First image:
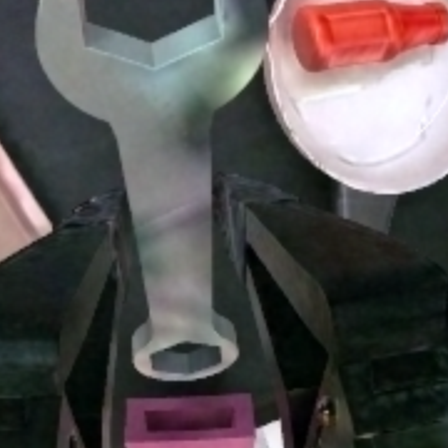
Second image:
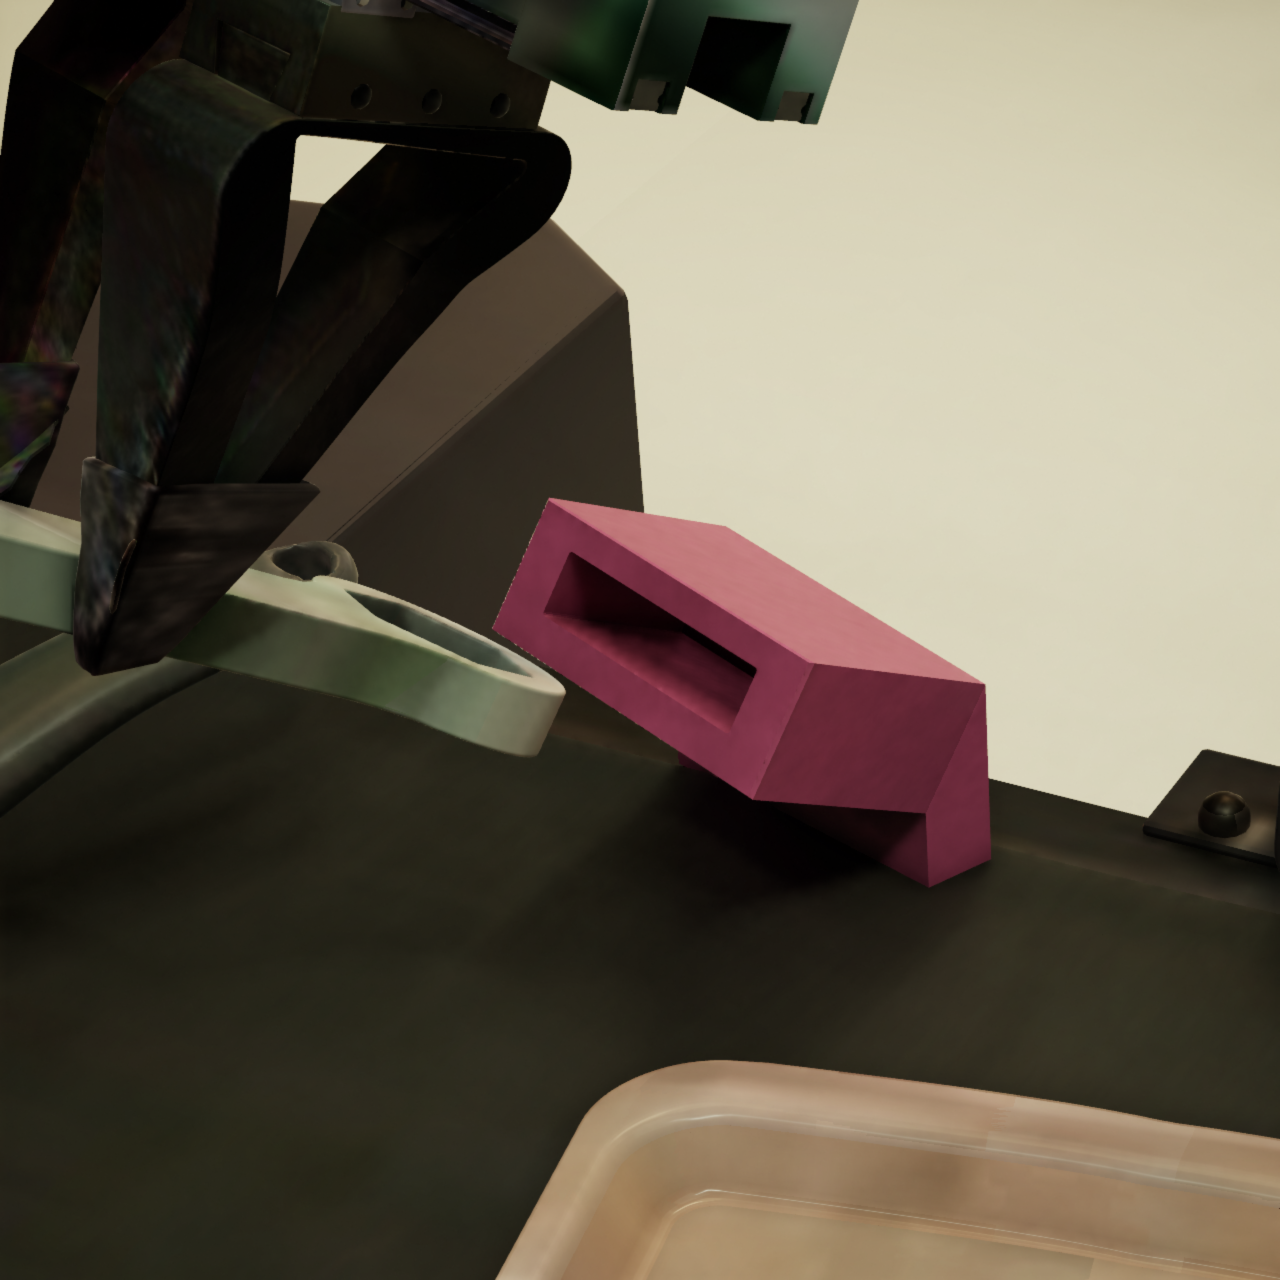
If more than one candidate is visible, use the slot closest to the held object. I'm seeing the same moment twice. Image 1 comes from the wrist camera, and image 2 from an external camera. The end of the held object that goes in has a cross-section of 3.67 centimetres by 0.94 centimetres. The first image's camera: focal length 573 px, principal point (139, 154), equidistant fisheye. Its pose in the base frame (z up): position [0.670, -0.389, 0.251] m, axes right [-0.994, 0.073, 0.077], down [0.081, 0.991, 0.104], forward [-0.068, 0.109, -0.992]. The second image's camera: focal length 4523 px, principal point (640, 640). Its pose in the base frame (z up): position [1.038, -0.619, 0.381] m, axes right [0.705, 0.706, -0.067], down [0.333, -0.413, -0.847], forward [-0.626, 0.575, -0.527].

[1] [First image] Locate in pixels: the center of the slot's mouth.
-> (189, 419)
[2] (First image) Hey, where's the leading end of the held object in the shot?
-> (186, 369)
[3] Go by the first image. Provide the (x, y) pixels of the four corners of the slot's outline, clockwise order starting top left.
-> (144, 410), (234, 406), (236, 427), (144, 432)
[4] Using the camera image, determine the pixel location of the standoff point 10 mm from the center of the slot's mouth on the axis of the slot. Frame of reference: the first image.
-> (189, 409)
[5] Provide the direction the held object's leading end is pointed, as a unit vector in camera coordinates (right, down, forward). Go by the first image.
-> [0.10, 0.72, 0.69]
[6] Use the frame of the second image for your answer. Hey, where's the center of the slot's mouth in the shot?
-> (648, 641)
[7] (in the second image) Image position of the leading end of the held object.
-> (503, 685)
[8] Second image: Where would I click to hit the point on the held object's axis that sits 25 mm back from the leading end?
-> (395, 657)
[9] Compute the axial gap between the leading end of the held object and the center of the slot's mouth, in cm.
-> 2.8
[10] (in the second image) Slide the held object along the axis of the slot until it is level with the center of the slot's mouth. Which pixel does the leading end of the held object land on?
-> (627, 698)
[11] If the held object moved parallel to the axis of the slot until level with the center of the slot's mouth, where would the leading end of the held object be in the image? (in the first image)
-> (187, 401)
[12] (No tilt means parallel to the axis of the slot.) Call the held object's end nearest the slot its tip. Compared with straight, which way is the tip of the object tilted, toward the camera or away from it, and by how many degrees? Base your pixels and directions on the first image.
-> Away from the camera, 6°
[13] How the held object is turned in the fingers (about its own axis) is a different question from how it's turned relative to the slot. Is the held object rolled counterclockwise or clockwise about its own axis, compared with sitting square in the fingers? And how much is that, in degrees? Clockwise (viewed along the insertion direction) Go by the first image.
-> 1 degree counterclockwise
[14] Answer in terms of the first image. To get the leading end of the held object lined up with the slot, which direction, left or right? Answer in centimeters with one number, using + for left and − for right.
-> -0.1
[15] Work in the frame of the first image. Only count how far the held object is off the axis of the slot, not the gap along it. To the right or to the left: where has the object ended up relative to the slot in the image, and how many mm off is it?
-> To the left, 1 mm
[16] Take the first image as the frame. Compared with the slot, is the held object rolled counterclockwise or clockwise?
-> Counterclockwise
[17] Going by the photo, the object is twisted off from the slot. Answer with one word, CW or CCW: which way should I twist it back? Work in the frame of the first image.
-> CW
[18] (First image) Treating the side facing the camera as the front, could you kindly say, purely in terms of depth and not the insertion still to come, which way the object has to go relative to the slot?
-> Toward the front
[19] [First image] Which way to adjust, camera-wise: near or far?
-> Near.
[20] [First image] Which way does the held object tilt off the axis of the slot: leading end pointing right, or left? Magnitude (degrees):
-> 1 degree right
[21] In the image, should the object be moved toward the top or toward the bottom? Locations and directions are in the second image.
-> Top
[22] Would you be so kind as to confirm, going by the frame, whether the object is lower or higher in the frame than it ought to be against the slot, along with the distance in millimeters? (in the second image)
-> Lower, 8 mm
